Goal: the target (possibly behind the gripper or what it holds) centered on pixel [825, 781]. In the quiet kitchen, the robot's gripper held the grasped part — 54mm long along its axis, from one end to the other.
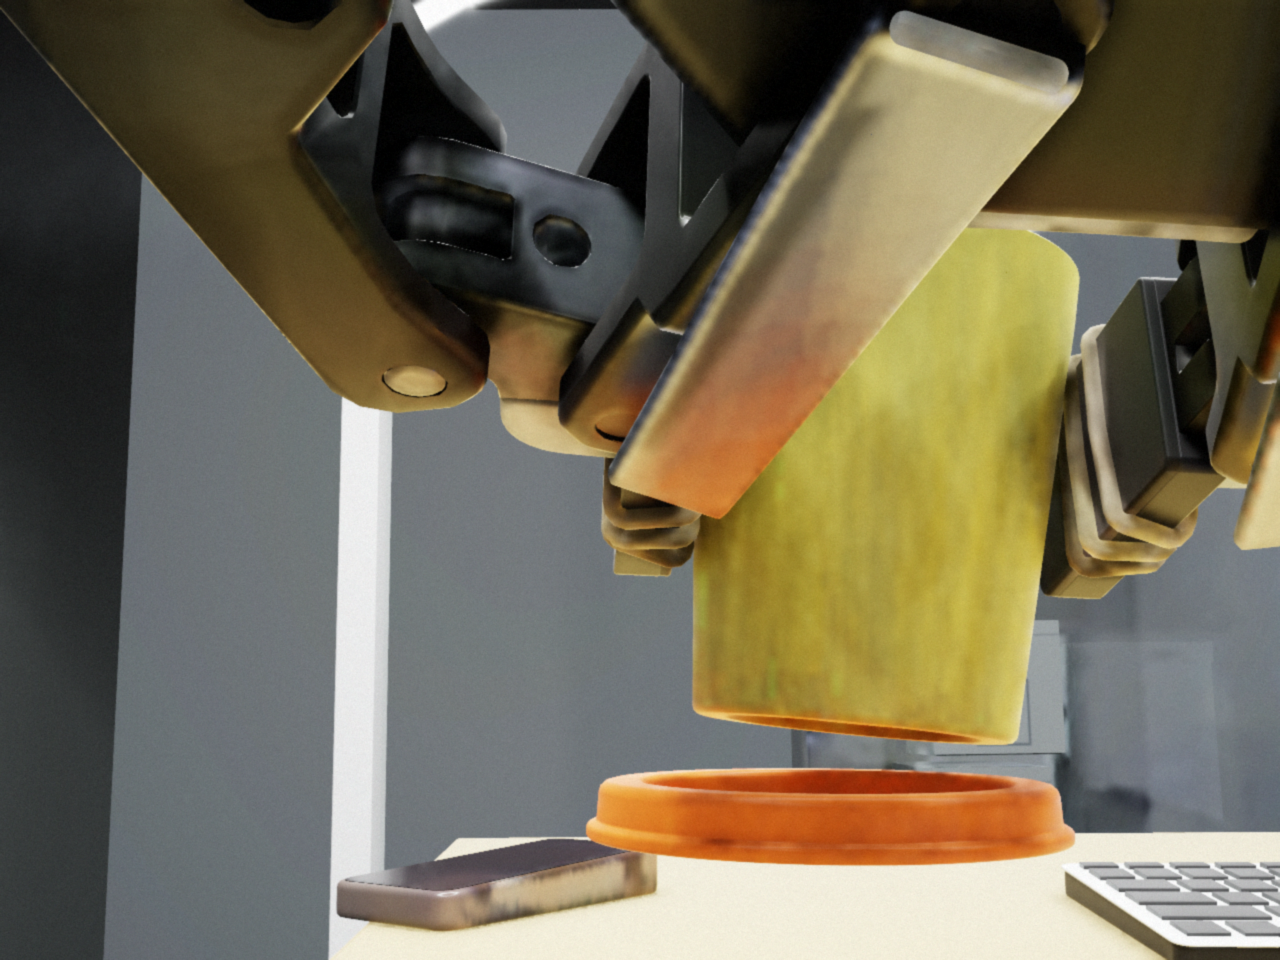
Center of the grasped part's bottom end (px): x=851, y=729
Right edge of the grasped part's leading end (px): x=1017, y=745
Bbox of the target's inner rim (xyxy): [649, 771, 1010, 795]
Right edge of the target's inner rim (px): x=1011, y=782
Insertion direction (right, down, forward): [0.01, 0.99, -0.15]
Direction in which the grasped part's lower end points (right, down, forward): [-0.10, 0.97, -0.20]
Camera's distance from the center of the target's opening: 15.9 cm
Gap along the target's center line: 5.5 mm
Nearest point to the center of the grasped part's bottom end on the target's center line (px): x=824, y=730
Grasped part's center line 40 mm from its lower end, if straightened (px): x=842, y=382
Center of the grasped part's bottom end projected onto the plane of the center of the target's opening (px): x=853, y=779

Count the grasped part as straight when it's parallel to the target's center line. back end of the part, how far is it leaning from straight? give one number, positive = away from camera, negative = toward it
+4°

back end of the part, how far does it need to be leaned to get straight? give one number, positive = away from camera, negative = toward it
-4°

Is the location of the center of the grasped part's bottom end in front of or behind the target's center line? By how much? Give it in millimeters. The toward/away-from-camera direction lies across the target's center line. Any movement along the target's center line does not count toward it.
Behind, 4.3 mm

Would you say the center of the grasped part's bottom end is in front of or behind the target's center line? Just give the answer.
Behind

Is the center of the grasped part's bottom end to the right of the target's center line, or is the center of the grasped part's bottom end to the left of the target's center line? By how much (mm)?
Right, 3.0 mm
